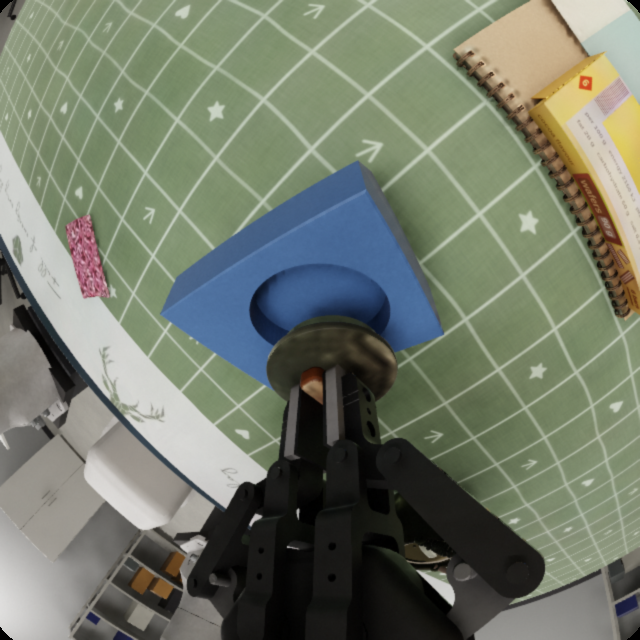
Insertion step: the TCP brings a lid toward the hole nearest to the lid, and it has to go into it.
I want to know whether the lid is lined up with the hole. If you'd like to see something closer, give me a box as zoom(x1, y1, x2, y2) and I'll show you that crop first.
zoom(180, 180, 460, 460)
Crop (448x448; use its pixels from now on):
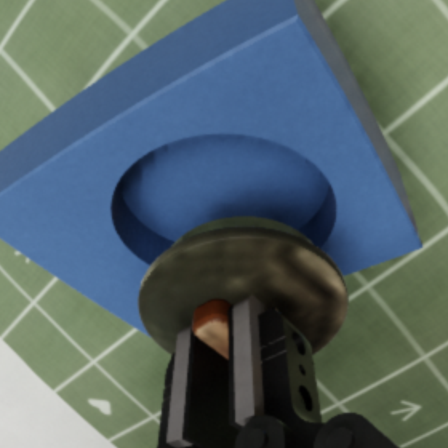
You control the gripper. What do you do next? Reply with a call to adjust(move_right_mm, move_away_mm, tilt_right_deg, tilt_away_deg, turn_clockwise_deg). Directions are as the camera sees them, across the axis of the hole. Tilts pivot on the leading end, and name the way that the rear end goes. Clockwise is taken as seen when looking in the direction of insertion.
adjust(-5.4, -18.3, 1, 11, 0)
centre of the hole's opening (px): (223, 221)
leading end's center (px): (243, 280)
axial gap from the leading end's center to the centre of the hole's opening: 7.3 mm
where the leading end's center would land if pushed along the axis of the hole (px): (242, 260)
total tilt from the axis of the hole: 11.0 degrees
